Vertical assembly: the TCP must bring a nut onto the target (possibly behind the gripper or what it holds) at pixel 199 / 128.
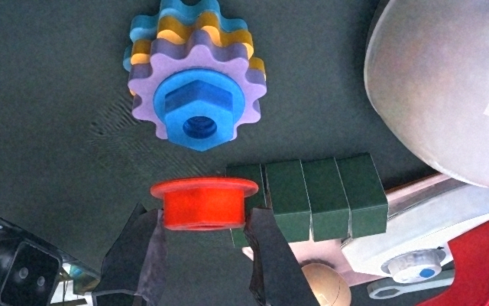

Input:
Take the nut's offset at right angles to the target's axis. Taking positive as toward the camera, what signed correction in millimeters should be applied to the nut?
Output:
+2 mm
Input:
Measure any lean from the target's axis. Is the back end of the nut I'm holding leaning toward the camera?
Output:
No.
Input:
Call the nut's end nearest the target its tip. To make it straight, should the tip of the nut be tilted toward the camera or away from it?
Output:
The tip should be tilted 24° away from the camera.
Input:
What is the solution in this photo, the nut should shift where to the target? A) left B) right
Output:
A
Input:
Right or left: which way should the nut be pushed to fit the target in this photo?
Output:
It should be pushed to the left.
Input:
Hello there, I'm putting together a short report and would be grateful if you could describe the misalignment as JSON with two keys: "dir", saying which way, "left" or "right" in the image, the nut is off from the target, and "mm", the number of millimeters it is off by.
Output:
{"dir": "right", "mm": 1}
